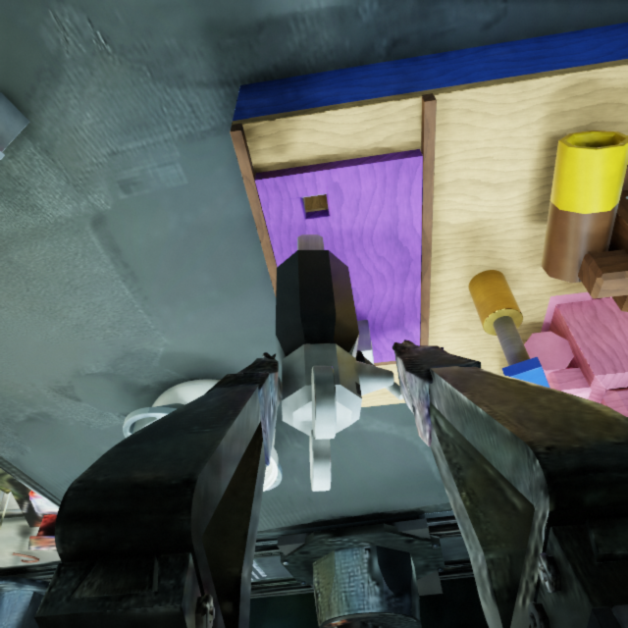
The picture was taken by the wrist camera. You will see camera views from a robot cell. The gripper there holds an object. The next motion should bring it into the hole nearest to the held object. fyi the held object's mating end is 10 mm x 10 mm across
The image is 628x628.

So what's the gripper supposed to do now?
Tilt the object's tail end 2° to the far side, pivoting on its leading end. Roll it 10° counterclockwise, as seen from its tail end. Move the object 3.2 mm right and 4.8 mm to the far side. Then guide it straight in.
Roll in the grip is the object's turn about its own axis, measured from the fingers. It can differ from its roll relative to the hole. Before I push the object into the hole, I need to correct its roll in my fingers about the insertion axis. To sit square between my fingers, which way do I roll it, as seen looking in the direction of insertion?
Counterclockwise
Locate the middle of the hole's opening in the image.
[315, 207]
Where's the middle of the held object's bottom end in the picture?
[309, 241]
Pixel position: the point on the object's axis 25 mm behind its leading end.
[312, 280]
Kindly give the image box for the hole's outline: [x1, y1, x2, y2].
[301, 194, 329, 219]
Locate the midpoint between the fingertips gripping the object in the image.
[336, 355]
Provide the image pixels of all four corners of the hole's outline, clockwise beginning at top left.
[301, 198], [326, 194], [329, 216], [305, 219]
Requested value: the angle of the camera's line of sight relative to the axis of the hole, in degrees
33
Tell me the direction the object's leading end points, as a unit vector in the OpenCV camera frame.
[-0.05, -0.68, 0.74]
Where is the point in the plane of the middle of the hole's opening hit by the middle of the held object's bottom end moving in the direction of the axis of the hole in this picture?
[308, 198]
